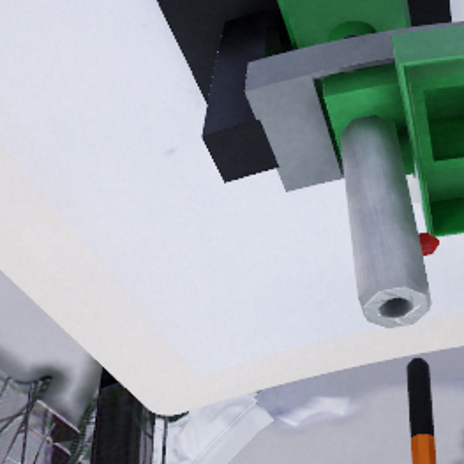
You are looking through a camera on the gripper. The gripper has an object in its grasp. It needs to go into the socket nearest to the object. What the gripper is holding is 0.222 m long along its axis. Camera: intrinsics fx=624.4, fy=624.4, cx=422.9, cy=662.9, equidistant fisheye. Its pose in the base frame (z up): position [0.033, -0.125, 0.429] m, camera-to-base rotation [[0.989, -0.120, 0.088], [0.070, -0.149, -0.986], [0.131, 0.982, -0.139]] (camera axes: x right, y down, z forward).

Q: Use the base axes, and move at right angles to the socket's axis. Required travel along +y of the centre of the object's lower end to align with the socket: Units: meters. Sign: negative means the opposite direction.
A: -0.006
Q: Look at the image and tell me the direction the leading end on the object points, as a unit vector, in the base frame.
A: [0.07, 0.08, -0.99]
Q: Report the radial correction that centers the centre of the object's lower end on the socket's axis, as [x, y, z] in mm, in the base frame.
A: [-3.0, -6.3, 0.0]
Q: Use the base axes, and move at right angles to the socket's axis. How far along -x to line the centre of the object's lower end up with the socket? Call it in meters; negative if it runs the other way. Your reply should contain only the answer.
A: +0.003
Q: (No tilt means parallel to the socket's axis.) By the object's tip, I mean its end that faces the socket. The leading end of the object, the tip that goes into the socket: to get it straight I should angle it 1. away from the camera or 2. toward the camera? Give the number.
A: 1
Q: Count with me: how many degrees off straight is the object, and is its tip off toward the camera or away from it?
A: 4 degrees, toward the camera.
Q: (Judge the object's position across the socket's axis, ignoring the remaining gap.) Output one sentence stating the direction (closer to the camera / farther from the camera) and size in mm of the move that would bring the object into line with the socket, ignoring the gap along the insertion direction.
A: Move it 6 mm farther from the camera.
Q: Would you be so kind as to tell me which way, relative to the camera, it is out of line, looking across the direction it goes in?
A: Toward the camera
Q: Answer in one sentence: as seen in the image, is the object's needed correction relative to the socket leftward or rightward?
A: Its needed correction is leftward.
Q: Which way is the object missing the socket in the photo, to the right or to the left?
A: It's missing it to the right.
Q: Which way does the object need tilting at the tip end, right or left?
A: Left
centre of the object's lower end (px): [417, 360]
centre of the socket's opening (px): [396, 308]
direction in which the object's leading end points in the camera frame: [-0.06, -1.00, 0.07]
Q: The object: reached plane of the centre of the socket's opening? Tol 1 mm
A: no
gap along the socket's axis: 0.028 m
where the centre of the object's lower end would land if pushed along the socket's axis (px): [406, 296]
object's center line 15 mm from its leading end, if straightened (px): [423, 399]
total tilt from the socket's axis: 6°
